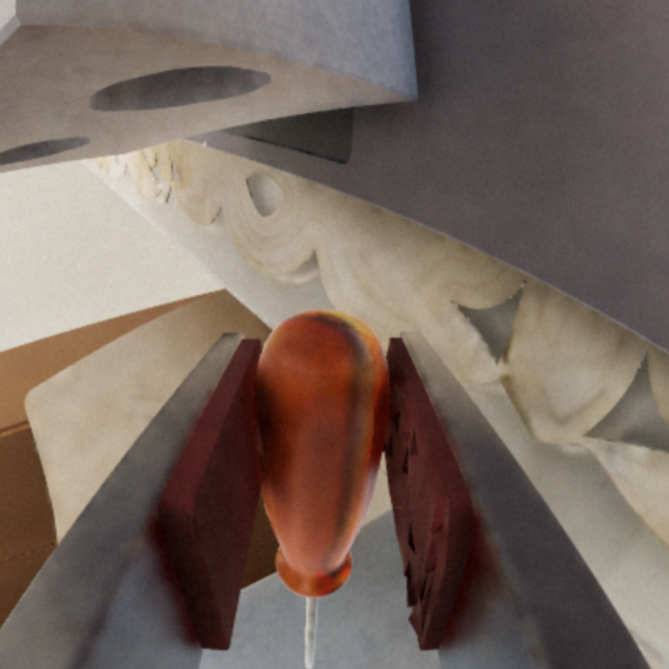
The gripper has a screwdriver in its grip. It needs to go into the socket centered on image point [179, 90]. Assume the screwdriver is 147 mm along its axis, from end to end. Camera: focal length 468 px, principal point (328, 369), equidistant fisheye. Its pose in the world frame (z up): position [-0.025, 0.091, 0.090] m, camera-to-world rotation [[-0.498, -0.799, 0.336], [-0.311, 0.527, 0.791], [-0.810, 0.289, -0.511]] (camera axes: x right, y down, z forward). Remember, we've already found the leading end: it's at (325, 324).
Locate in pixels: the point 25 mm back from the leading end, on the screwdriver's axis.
(318, 456)

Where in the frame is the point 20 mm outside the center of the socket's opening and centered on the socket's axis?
(194, 238)

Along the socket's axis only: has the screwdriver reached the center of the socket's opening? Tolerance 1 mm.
no

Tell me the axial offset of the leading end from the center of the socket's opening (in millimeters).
32.1

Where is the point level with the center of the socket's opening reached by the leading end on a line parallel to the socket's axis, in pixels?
(306, 67)

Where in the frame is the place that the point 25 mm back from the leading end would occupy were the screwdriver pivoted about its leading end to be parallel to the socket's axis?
(337, 481)

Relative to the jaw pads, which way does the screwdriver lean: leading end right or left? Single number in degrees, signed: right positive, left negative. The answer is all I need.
3

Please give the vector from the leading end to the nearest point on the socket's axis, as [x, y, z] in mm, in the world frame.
[9.8, 7.9, 11.2]

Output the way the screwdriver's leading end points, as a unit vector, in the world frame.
[0.40, -0.91, 0.05]

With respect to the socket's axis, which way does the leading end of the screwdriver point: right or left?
right

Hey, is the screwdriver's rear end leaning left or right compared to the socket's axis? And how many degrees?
4 degrees left

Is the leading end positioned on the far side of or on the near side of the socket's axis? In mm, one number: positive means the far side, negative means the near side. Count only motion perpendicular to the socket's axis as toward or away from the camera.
-6.3

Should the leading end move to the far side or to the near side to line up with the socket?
far side

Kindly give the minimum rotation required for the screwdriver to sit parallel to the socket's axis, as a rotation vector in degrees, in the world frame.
[2, 2, 15]

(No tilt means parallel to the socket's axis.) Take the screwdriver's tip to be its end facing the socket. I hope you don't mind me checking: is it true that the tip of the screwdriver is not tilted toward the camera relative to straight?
No

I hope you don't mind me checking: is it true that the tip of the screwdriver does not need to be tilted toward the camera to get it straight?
Yes

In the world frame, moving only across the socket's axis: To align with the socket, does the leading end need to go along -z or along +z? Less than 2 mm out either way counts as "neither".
+z

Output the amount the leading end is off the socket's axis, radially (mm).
16.9
